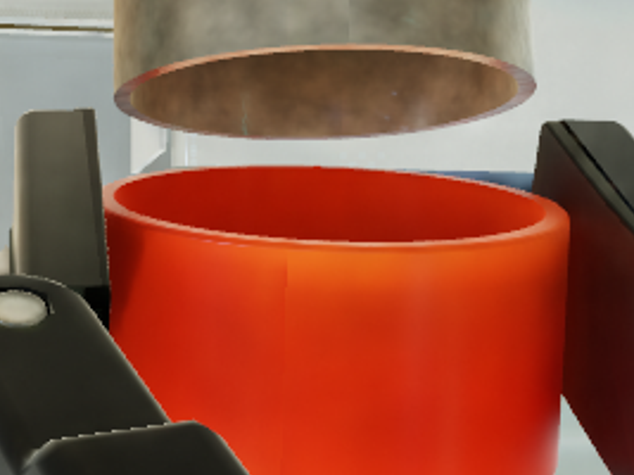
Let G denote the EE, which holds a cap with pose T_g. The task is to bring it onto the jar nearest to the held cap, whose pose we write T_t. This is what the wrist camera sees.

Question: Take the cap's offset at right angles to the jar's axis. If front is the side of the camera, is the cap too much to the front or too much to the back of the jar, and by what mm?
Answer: Too much to the back, 3 mm.
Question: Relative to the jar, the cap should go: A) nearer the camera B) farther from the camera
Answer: A
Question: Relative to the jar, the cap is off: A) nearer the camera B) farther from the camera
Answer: B
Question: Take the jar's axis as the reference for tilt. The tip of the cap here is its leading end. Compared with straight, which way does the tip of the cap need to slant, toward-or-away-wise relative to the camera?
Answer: Away from the camera
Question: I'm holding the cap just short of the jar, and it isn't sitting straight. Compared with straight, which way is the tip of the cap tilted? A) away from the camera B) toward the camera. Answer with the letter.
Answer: B
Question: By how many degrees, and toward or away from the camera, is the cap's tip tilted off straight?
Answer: 20 degrees, toward the camera.
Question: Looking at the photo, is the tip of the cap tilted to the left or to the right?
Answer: To the right.
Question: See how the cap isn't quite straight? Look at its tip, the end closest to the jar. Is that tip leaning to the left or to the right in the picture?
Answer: Right
